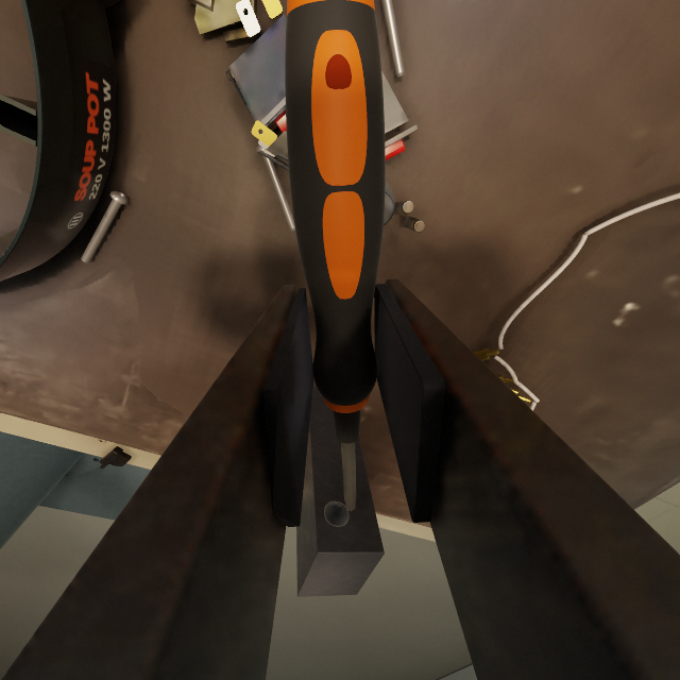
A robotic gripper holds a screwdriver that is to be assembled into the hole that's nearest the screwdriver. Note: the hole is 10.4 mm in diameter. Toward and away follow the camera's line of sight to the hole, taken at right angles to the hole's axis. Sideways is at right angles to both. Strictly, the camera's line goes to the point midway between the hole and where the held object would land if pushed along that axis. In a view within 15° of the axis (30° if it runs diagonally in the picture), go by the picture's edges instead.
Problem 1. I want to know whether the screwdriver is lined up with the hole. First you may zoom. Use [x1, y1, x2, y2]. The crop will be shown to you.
[300, 440, 410, 550]
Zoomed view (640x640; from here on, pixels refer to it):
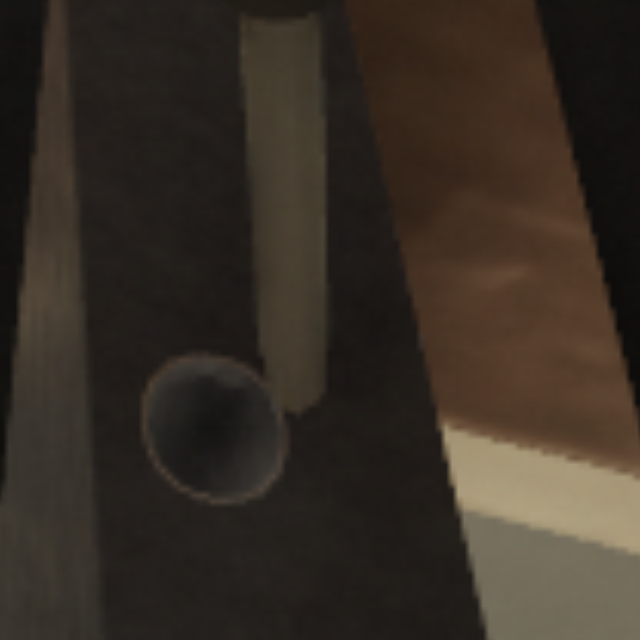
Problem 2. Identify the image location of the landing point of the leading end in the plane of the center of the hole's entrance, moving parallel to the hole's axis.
(280, 437)
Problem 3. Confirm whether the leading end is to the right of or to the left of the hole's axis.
right
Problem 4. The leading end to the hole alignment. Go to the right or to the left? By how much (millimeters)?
left, 4.7 mm
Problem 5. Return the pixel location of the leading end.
(296, 406)
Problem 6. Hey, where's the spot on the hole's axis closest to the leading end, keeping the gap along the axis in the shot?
(228, 394)
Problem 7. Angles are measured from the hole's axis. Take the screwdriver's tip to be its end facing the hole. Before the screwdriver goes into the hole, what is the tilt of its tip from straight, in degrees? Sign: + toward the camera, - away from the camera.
-9°
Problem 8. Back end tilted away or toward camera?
toward
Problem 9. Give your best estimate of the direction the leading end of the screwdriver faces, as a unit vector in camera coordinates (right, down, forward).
[0.04, 0.85, 0.52]
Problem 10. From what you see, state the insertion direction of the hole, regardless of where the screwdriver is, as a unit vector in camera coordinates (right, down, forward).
[-0.27, 0.83, 0.49]
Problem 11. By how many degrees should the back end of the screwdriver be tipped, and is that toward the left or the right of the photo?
16°, toward the right.
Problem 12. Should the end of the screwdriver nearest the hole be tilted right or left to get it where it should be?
left
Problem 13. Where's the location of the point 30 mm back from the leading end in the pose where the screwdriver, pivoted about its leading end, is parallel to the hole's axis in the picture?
(425, 147)
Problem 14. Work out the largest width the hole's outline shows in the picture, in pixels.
147 px
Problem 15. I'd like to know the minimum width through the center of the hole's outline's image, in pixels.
126 px
